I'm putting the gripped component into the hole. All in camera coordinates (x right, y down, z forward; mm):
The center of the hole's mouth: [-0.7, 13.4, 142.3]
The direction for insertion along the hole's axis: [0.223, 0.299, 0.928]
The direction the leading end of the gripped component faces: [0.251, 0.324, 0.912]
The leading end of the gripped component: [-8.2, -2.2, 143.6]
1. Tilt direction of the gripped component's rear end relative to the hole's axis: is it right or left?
Left

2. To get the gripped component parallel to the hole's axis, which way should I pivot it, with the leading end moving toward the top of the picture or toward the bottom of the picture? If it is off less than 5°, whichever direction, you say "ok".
ok

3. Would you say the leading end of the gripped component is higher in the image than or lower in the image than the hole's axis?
Higher

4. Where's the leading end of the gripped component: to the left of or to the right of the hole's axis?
Left
